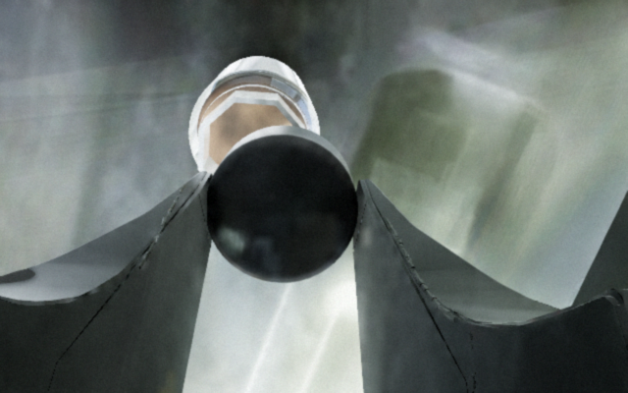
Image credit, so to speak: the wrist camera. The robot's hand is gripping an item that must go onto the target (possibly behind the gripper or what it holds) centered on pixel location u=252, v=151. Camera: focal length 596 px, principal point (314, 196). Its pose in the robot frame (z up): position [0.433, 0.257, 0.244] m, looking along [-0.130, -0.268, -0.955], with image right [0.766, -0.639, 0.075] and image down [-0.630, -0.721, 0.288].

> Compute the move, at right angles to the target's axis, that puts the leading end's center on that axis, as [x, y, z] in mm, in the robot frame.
[-0.1, 12.9, 0.0]

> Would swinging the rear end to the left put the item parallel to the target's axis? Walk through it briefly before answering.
Leading end at (284, 194)
10 mm back along its center line: (282, 203)
If it were straight, that would be at (285, 206)
The difference has a component of 2.5 px to the left
At about 4.02 px/mm, that's 2.5 / 4.02 = 0.6 mm
Its rear end leans asin(0.6 / 10) = 3° that way, so its leading end points to the right
So: no

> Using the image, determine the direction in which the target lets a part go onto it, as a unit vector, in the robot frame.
[0.00, 0.00, -1.00]

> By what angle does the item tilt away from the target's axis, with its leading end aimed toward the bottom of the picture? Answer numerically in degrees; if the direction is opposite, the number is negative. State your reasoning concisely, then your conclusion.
Leading end at (284, 194)
10 mm back along its center line: (282, 203)
If it were straight, that would be at (285, 206)
The difference has a component of 2.6 px toward the top of the picture
At about 3.83 px/mm, that's 2.6 / 3.83 = 0.7 mm
Its rear end leans asin(0.7 / 10) = 4° that way, so its leading end points toward the bottom of the picture
So: 4

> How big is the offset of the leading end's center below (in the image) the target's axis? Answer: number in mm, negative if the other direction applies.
9.9

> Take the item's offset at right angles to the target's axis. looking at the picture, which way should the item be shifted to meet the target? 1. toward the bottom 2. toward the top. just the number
2

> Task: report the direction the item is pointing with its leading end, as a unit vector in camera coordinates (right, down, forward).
[-0.01, -0.22, 0.97]

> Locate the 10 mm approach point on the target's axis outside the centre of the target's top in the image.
(251, 160)

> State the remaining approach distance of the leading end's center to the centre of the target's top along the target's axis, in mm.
Unclear from nearly end-on: about 0 to 14 mm. A side view would help.

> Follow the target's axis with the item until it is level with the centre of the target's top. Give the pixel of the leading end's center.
(283, 185)

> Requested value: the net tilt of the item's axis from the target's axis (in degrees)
5°

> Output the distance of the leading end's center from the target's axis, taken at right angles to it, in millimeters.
12.9 mm
